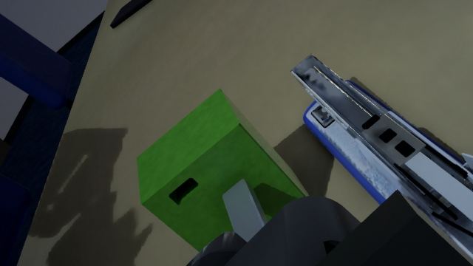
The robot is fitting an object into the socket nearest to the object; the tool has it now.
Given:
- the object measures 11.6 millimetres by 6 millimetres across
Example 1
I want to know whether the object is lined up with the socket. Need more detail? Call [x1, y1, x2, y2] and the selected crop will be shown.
[130, 66, 330, 266]
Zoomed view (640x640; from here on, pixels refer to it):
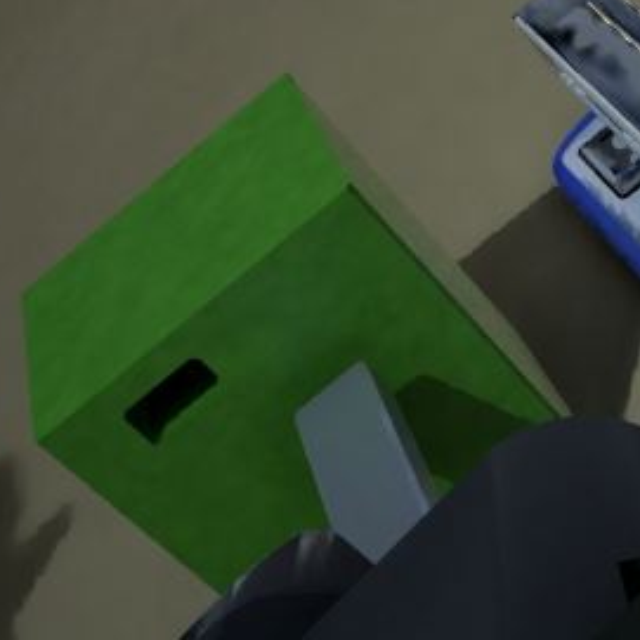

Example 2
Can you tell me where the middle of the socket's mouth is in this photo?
(174, 401)

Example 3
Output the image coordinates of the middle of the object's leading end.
(341, 401)

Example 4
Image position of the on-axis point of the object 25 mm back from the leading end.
(389, 524)

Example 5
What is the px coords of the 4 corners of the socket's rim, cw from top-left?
(119, 415), (194, 354), (228, 386), (155, 446)

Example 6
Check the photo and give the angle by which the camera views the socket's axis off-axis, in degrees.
33.4°

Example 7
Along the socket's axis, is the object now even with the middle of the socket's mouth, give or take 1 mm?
No

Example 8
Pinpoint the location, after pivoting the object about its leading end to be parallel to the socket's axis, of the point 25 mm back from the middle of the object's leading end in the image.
(392, 522)

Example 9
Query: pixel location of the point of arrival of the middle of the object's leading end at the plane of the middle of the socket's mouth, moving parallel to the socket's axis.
(332, 381)

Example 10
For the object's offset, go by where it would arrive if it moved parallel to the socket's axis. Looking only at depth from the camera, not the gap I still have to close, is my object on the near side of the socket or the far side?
It's on the far side.

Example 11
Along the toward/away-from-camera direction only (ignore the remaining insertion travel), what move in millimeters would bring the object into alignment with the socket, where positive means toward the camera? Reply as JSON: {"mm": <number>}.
{"mm": 5}

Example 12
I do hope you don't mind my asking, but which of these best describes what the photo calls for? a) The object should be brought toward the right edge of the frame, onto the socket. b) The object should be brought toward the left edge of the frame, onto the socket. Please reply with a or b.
b

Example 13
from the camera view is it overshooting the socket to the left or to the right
to the right

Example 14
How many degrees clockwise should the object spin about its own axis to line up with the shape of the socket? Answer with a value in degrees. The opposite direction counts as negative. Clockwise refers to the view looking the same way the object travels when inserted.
1.2

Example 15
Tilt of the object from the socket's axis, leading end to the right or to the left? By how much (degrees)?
Right, 0.9°

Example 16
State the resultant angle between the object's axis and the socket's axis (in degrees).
0.9°
